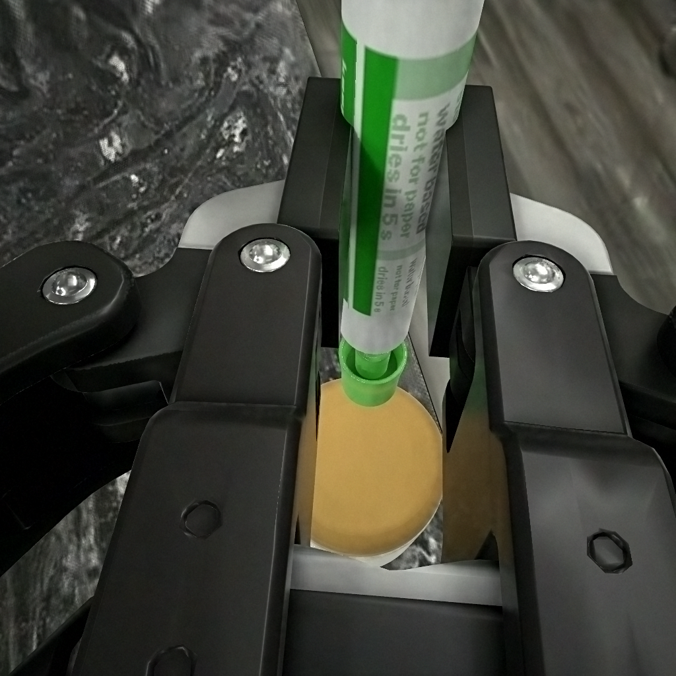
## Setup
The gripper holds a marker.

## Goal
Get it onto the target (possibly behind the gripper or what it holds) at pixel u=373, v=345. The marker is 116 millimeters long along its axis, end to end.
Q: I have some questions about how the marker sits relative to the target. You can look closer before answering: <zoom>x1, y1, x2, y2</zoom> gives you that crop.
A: <zoom>300, 230, 450, 380</zoom>
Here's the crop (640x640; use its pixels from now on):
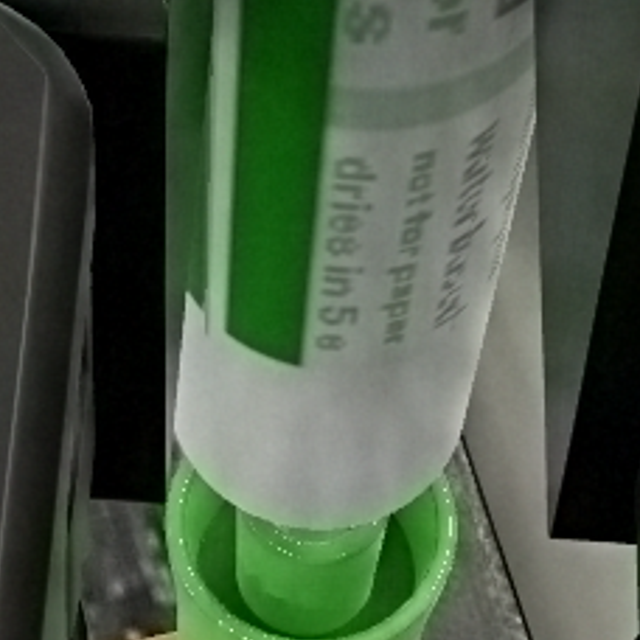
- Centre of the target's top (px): (314, 490)
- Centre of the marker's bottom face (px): (316, 401)
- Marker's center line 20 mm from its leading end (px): (337, 214)
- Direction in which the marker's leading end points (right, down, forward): [0.00, 0.45, 0.89]
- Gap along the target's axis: 0.0131 m
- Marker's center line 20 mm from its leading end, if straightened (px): (334, 230)
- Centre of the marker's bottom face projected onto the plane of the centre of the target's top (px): (306, 491)

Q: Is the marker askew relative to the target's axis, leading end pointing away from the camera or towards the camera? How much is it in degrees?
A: Towards, 3°

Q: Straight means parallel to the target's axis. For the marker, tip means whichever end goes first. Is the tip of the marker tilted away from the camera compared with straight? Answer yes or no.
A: no

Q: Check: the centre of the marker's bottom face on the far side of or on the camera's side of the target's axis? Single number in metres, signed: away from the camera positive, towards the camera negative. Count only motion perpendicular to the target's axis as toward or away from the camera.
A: -0.0001

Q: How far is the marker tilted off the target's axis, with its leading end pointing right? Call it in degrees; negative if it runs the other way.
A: 0

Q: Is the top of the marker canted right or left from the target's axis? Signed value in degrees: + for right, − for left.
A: 0
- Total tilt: 3°
